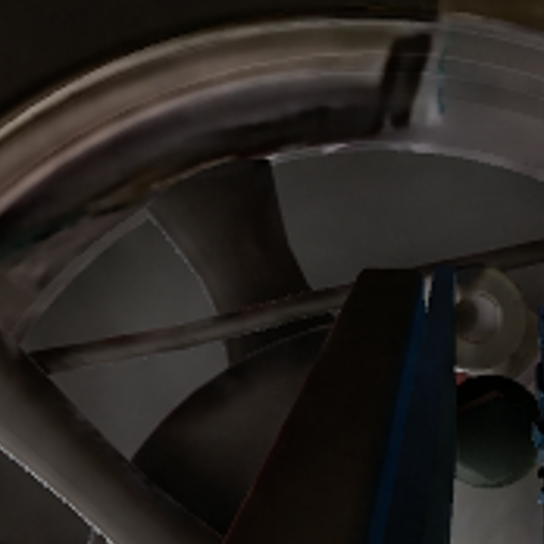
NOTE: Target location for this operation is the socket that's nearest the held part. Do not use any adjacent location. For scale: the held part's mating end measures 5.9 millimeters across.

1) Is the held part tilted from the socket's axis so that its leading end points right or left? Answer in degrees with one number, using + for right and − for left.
1
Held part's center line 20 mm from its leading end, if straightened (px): [476, 407]
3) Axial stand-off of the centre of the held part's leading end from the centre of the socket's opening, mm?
Can't tell exactly from nearly end-on: about 0 to 13 mm. A look from the side would help.
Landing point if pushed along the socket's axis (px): [457, 391]
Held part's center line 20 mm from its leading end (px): [474, 412]
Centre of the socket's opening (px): [475, 317]
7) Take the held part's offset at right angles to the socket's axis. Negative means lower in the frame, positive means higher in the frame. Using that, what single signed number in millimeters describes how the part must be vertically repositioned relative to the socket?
+10.3 mm
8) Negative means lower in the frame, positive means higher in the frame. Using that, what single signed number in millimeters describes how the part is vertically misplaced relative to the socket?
-10.3 mm
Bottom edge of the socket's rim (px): [476, 340]
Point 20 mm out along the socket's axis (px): [495, 320]
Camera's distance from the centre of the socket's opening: 13.8 cm
